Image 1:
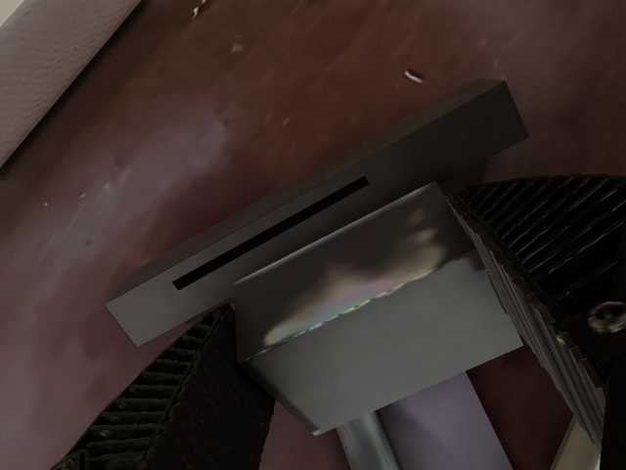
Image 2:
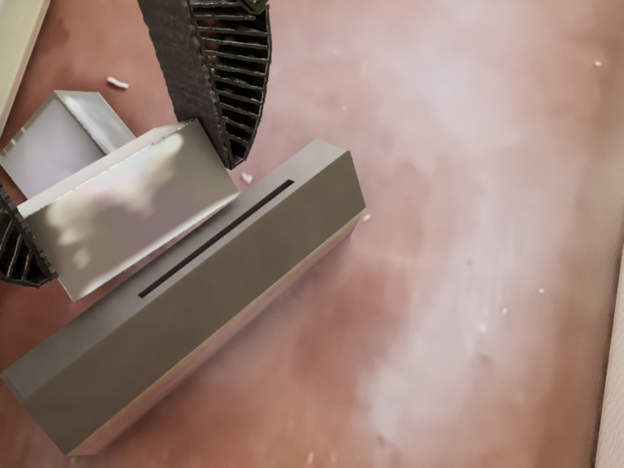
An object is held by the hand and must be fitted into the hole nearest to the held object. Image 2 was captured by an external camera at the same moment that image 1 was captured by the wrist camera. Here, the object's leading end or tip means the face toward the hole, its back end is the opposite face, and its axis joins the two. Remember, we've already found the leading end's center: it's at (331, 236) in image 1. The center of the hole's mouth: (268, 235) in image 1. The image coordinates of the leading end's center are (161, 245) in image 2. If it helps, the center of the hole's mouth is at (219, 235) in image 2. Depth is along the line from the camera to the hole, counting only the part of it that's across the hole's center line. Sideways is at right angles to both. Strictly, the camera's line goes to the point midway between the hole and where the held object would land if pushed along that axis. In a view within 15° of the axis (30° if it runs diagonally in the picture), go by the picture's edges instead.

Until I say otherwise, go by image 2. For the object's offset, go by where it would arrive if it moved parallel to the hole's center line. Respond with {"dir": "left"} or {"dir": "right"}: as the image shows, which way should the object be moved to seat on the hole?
{"dir": "right"}
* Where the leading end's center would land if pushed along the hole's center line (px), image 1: (330, 230)
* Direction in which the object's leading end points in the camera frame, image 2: [0.43, 0.85, 0.31]
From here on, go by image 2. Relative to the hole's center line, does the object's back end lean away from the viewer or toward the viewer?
Away
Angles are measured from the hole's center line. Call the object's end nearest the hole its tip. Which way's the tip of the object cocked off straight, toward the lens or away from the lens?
Toward
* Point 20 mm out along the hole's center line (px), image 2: (194, 180)
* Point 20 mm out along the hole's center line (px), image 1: (261, 263)
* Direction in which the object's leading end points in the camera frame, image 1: [-0.13, -0.61, 0.78]
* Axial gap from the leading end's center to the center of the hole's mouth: 4 mm
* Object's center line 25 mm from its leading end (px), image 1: (349, 308)
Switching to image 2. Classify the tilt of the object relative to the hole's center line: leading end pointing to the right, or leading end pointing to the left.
Right
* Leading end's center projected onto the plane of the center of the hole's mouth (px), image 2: (167, 256)
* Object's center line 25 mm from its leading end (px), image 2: (116, 168)
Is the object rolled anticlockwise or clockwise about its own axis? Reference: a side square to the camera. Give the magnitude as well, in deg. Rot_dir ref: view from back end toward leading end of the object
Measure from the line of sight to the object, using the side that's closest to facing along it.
Anticlockwise, 16°
